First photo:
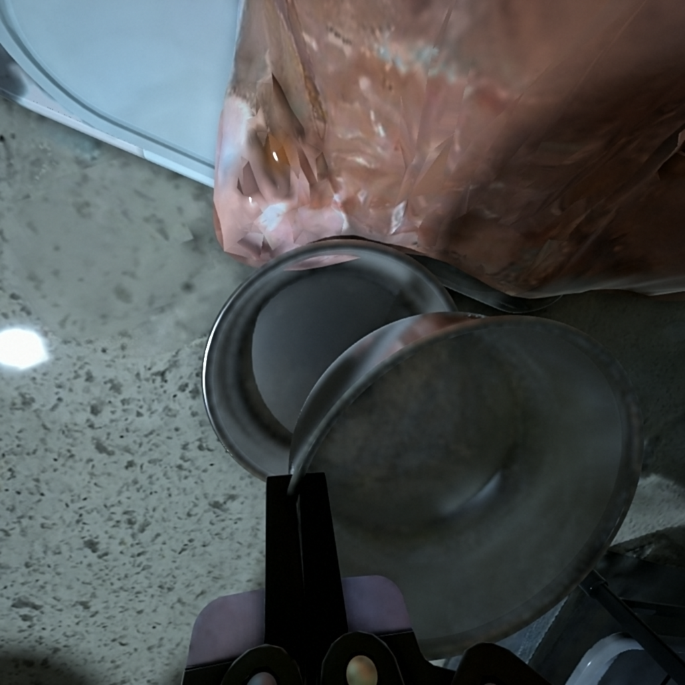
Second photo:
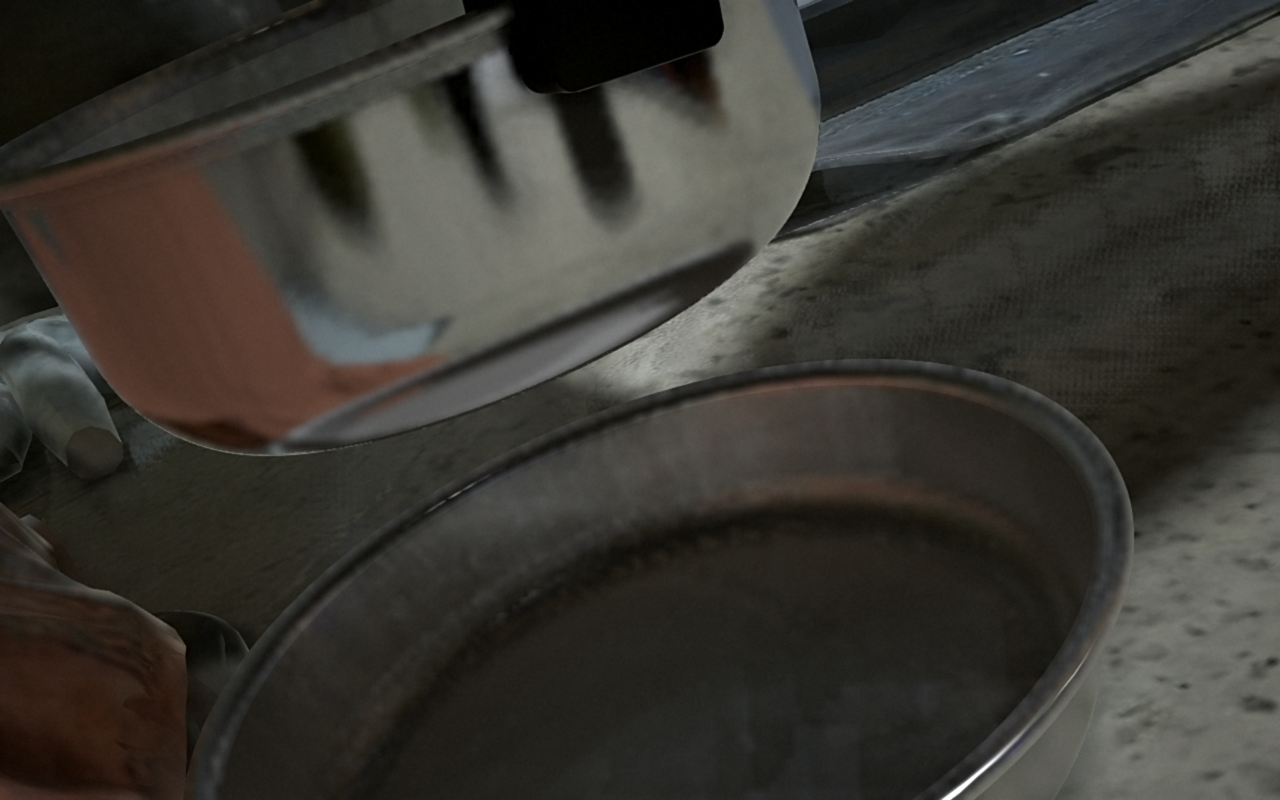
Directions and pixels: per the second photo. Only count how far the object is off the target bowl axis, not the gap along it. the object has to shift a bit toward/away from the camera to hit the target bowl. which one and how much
toward, 21.6 mm

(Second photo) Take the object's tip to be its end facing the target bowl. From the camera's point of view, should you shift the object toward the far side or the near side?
The near side

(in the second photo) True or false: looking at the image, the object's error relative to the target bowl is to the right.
False

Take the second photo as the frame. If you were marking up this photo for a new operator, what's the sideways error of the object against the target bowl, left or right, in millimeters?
Left, 1.7 mm
